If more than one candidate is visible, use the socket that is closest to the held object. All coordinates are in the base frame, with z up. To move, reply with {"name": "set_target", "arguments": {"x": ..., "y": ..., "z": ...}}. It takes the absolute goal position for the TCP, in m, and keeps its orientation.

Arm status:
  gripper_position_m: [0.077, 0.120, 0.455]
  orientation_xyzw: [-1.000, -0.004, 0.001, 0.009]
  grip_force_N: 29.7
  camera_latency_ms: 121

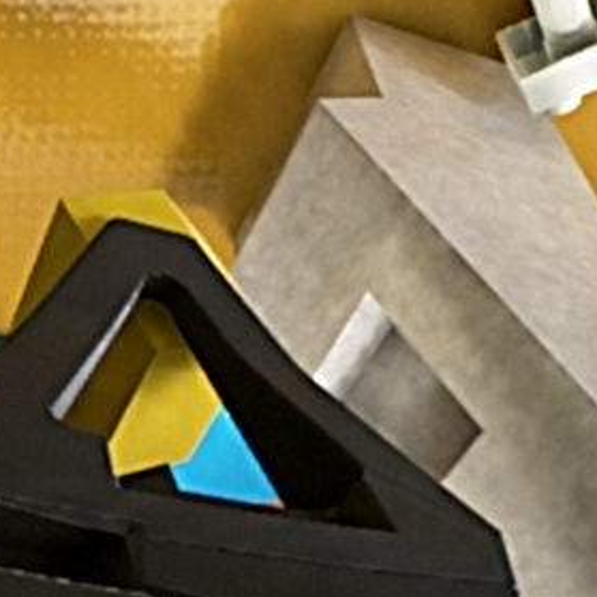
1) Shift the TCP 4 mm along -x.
{"name": "set_target", "arguments": {"x": 0.073, "y": 0.120, "z": 0.455}}
